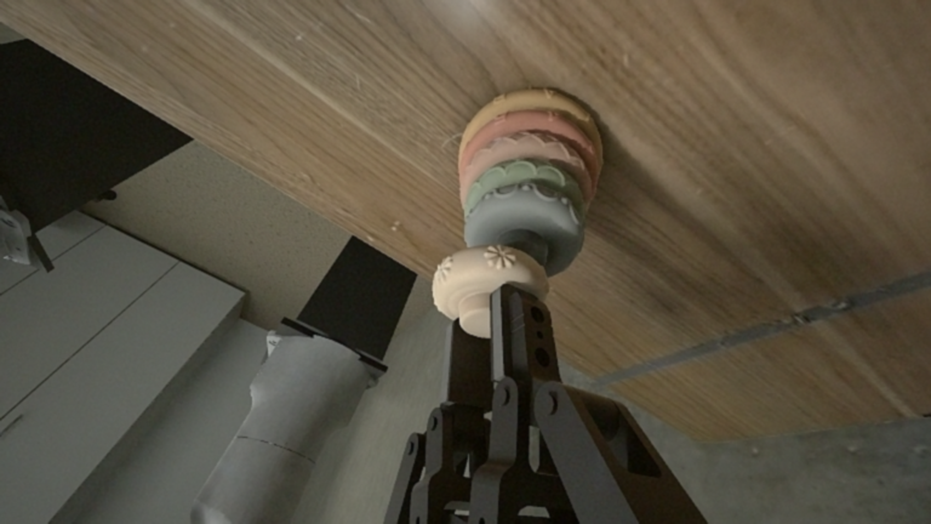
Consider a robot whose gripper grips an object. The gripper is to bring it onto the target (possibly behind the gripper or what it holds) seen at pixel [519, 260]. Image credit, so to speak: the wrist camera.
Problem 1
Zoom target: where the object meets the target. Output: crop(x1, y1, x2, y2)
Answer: crop(400, 200, 560, 360)
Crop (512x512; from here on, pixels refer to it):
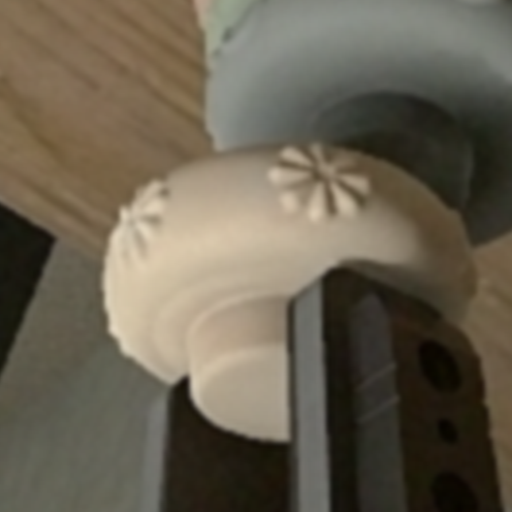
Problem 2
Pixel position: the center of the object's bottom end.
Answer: x=285, y=240
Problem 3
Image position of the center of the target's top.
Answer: x=382, y=193
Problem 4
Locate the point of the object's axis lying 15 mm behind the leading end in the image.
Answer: x=285, y=326
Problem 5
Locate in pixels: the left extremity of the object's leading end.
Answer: x=128, y=234
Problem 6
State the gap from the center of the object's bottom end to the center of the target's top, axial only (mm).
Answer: 12.1
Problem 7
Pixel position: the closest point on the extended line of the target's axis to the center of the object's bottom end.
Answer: x=374, y=251
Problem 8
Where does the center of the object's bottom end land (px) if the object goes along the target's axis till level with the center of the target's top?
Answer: x=297, y=184
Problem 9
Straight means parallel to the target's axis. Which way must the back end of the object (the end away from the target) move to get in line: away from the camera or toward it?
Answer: Toward it
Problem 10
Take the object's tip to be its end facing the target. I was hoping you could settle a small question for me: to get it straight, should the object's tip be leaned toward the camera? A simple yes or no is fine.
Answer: No
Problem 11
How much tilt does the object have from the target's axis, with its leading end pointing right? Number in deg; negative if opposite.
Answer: -9.3
